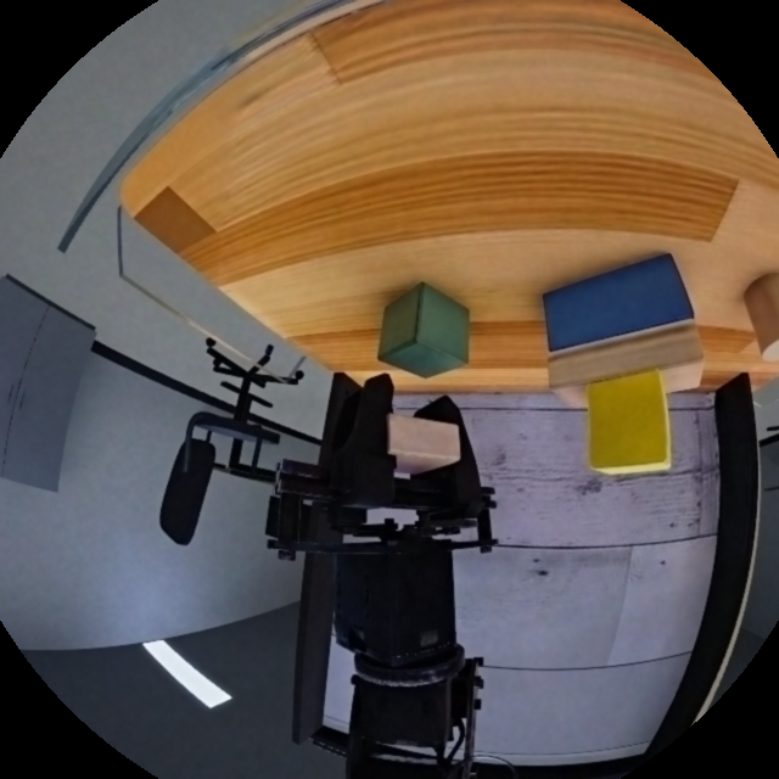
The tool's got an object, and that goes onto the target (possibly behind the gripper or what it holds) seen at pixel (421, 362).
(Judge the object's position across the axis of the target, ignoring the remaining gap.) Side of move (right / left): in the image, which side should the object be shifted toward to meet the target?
Right
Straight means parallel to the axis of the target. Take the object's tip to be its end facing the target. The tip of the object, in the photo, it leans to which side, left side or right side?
left
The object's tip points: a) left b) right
a
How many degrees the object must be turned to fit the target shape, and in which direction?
11° clockwise
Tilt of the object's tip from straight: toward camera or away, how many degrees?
Away, 9°
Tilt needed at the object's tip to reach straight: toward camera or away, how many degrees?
Toward, 9°
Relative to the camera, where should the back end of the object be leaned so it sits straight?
Away from the camera
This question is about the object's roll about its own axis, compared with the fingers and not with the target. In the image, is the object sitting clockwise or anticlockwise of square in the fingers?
anticlockwise
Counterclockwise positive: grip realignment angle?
-9°
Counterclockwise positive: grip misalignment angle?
+9°
